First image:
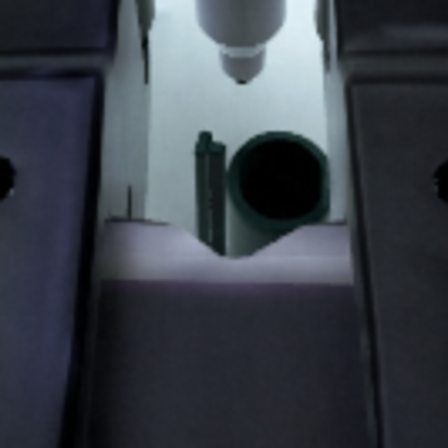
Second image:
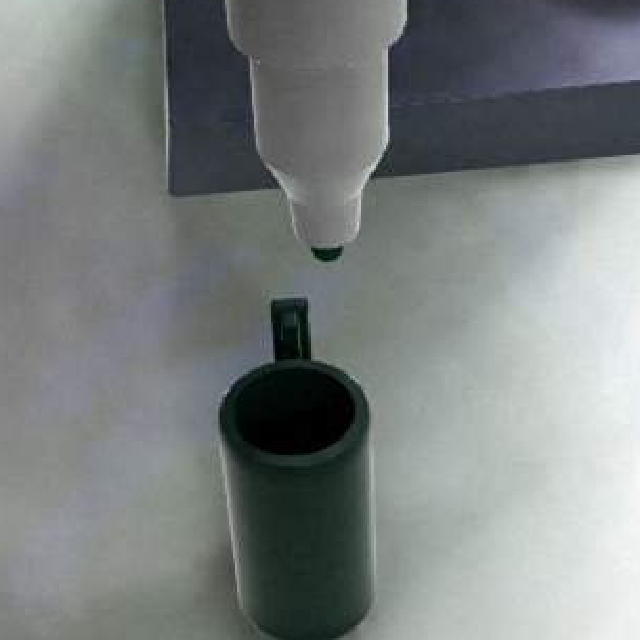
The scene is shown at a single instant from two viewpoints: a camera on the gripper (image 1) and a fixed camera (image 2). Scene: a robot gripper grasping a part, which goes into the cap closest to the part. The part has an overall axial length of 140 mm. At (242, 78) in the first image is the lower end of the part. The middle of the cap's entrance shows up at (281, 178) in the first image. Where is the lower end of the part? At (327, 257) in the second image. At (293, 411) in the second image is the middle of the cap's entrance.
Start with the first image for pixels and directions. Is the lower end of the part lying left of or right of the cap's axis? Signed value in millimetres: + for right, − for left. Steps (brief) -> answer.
Lower end at (242, 78), cap at (281, 178)
Gap along the axis ≈ 16.5 mm
Pushed straight in, it lands at (243, 143)
Its miss has a component of 37.6 px left
Scale that way ≈ 6.18 px/mm
Offset = 37.6 / 6.18 = 6.1 mm
Answer: -6.1
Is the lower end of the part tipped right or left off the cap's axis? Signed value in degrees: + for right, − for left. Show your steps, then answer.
Lower end at (242, 78)
10 mm back along its center line: (241, 36)
If it were straight, that would be at (242, 36)
The difference has a component of 0.9 px left
At about 6.6 px/mm, that's 0.9 / 6.6 = 0.1 mm
Its back end leans asin(0.1 / 10) = 1° that way, so its lower end points right
Answer: +1
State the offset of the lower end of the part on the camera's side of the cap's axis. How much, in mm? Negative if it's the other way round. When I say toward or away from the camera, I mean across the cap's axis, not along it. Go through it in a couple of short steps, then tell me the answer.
The first image: lower end at (242, 78), cap at (281, 178)
The second image: lower end at (327, 257), cap at (293, 411)
Let g be the gap along the axis, d the offset away from the first image's camera, and s the offset to the right in the first image
s ≈ -6.1 mm
In the first image it looks 13.8 mm out along the axis: 0.54 g + 0.84 d + 0.03 s = 13.8
In the second image it looks 16.6 mm out along the axis: 0.7 g + 0.12 d - 0.7 s = 16.6
Solving: g = 16.6 mm, d = 6.0 mm
Answer: -6.0
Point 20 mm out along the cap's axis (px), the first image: (282, 99)
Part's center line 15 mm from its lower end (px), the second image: (322, 146)
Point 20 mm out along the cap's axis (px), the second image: (284, 278)
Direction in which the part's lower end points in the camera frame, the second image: [0.09, 0.71, 0.69]
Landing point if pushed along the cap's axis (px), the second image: (333, 365)
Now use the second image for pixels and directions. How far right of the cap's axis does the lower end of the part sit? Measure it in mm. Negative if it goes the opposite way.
+4.8
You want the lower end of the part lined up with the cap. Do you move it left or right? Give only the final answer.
Left
